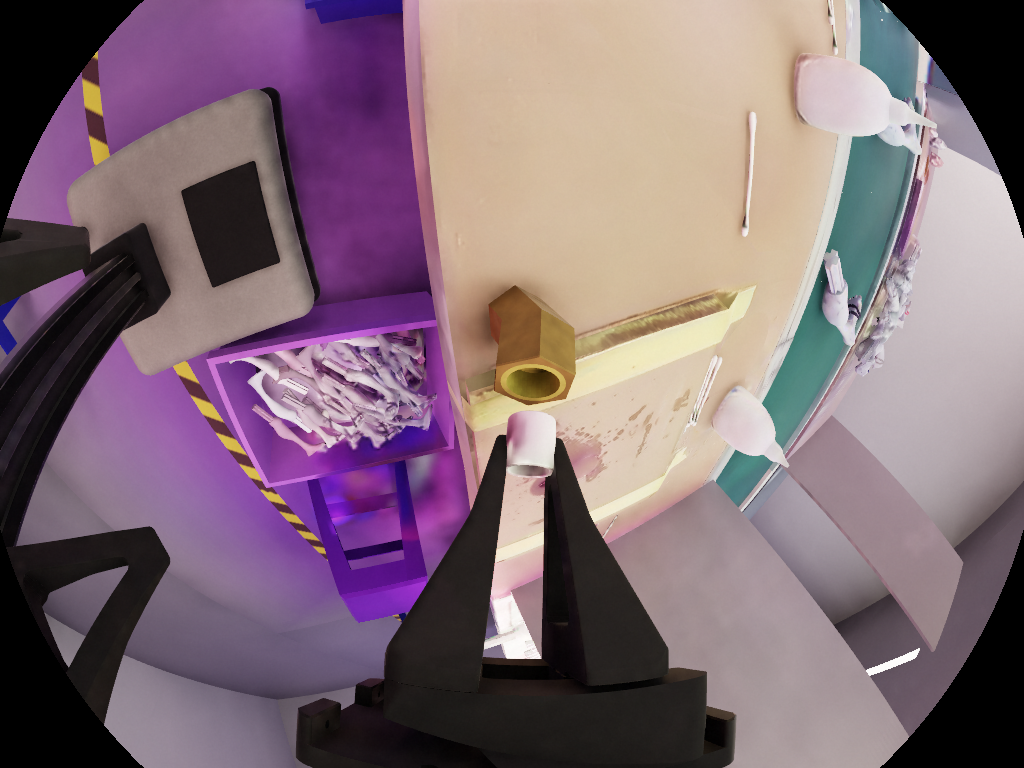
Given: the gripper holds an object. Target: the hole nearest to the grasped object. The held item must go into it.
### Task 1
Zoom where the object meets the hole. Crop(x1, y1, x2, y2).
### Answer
crop(450, 350, 610, 510)
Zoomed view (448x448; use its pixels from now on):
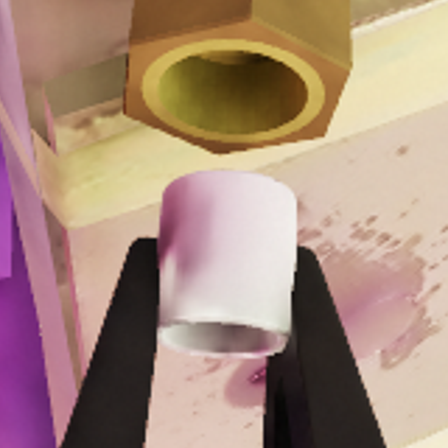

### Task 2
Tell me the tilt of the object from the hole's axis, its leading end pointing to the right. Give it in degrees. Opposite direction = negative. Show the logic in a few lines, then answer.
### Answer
Leading end at x=229, y=196
10 mm back along its center line: x=224, y=276
If it were straight, that would be at x=224, y=273
The difference has a component of 0.4 px to the right
At about 8.74 px/mm, that's 0.4 / 8.74 = 0.0 mm
Its back end leans asin(0.0 / 10) = 0° that way
Final answer: 0

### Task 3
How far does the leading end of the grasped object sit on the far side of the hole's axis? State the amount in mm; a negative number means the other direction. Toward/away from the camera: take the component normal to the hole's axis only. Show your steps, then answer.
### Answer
Leading end at x=229, y=196, hole at x=232, y=94
Gap along the axis ≈ 8.8 mm
Pushed straight in, it lands at x=232, y=133
Its miss has a component of 39.0 px further from the camera
Scale that way ≈ 4.52 px/mm
Offset = 39.0 / 4.52 = 8.6 mm
Final answer: +8.6
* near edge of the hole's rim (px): x=235, y=49
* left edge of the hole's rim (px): x=157, y=90
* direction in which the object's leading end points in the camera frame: [0.07, -0.87, 0.49]
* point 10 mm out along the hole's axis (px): x=228, y=169
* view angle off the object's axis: 66°
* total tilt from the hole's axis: 4°
